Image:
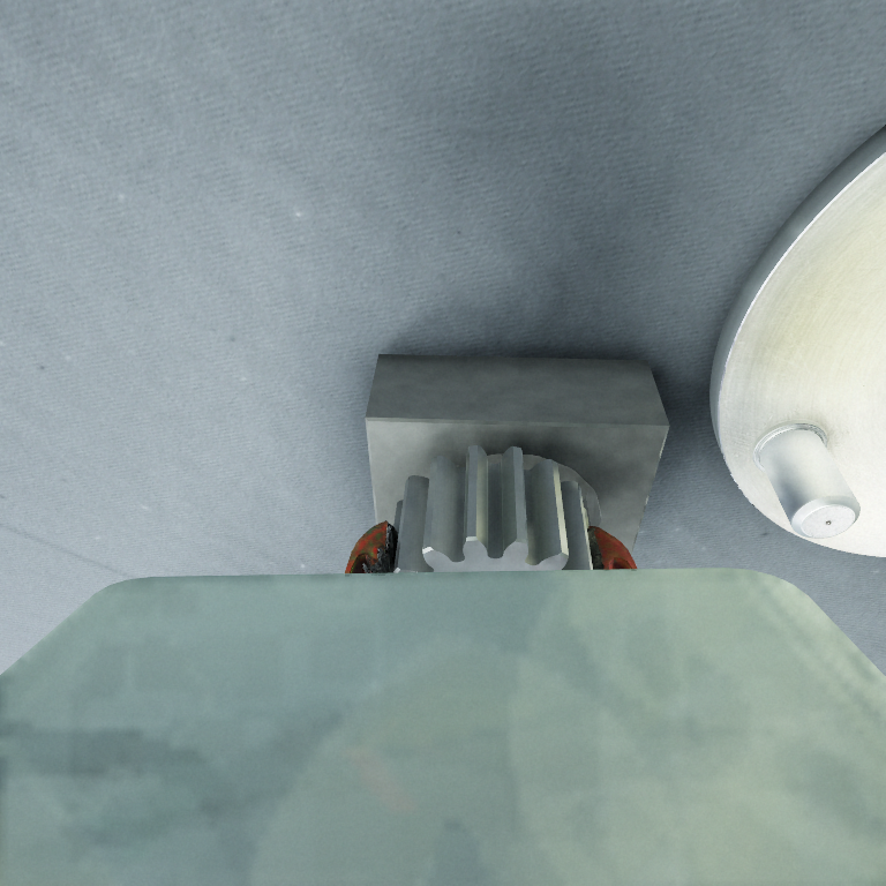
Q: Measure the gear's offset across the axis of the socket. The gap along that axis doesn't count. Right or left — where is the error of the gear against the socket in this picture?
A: Left
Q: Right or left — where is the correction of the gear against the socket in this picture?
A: Right
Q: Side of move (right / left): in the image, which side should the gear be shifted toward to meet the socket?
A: Right
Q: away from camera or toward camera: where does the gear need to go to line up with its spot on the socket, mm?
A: away from camera, 12 mm
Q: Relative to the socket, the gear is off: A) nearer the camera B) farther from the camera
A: A
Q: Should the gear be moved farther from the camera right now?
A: Yes
